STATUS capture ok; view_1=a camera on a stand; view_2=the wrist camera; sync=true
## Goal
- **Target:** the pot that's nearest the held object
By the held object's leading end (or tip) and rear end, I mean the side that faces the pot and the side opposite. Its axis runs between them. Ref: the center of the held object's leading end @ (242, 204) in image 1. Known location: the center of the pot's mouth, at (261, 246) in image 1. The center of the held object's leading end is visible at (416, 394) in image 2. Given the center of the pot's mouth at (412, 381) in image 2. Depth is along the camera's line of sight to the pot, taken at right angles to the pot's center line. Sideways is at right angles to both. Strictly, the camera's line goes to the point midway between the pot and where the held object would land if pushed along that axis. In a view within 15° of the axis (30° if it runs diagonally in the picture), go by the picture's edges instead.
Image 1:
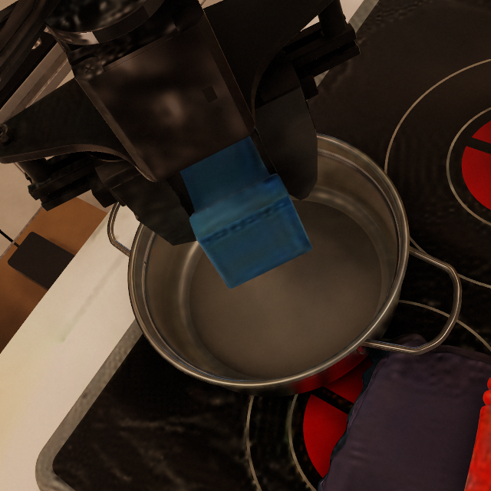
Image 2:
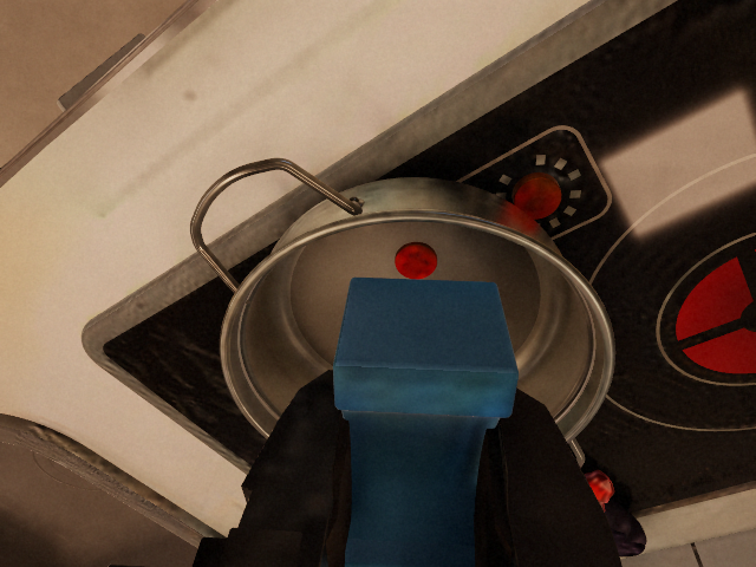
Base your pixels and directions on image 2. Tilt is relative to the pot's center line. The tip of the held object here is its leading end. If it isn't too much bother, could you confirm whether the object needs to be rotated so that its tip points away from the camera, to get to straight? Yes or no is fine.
No
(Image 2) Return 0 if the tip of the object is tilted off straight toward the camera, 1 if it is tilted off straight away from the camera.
1
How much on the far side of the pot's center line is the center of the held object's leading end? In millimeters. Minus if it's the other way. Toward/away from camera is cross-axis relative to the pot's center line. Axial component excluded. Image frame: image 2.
-10.1
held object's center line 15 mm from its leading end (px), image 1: (227, 176)
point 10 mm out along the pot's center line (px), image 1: (253, 232)
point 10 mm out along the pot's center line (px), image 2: (412, 412)
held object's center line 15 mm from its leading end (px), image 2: (416, 444)
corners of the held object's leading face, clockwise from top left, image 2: (350, 274), (497, 279), (468, 488), (354, 482)
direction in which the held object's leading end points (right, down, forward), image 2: [0.06, -0.51, 0.86]
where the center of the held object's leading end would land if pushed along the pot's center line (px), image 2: (417, 353)
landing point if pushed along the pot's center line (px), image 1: (253, 223)
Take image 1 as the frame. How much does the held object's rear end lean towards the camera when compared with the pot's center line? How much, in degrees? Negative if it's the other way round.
-6
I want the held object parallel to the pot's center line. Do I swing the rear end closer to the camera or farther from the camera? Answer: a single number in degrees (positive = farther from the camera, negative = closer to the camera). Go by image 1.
-6
